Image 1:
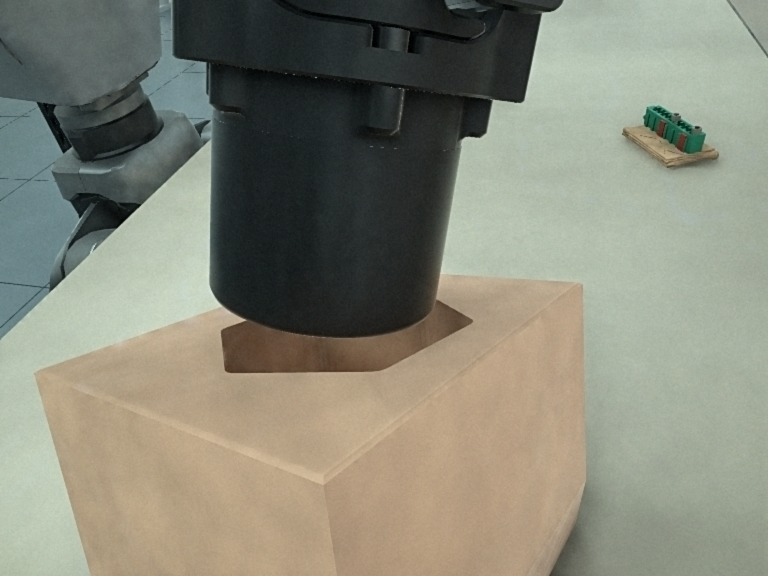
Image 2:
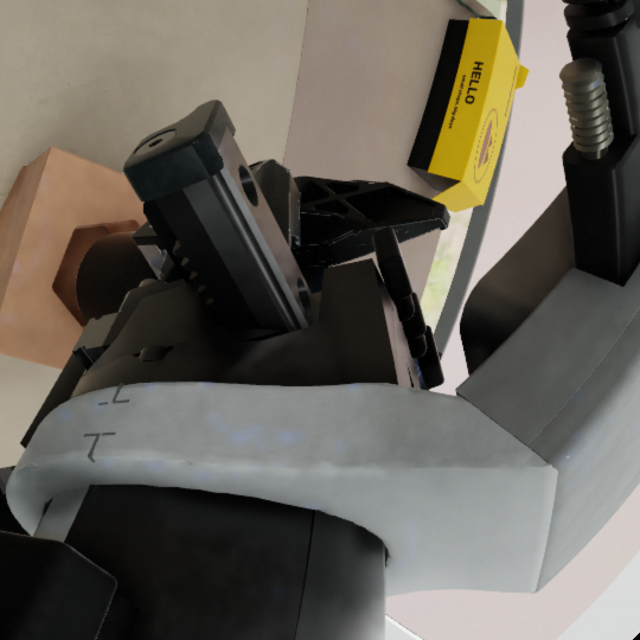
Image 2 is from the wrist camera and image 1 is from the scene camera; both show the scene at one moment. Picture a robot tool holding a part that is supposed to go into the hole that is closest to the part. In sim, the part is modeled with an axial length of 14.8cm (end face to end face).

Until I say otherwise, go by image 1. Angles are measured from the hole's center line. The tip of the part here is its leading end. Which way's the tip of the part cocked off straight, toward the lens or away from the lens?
Away

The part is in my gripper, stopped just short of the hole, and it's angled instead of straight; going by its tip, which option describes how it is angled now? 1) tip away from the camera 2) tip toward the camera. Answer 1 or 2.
1

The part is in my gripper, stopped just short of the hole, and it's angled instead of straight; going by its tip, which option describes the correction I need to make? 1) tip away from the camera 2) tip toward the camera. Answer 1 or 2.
2

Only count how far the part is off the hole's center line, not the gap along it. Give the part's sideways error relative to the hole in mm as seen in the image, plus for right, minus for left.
-3 mm

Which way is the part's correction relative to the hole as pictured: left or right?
Right

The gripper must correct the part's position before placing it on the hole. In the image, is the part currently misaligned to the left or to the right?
To the left

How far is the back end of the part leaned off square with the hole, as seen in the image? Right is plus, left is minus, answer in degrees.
12°

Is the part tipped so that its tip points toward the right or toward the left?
Its tip points toward the left.

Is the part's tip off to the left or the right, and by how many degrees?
The left, 12°

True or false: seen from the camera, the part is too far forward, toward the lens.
True
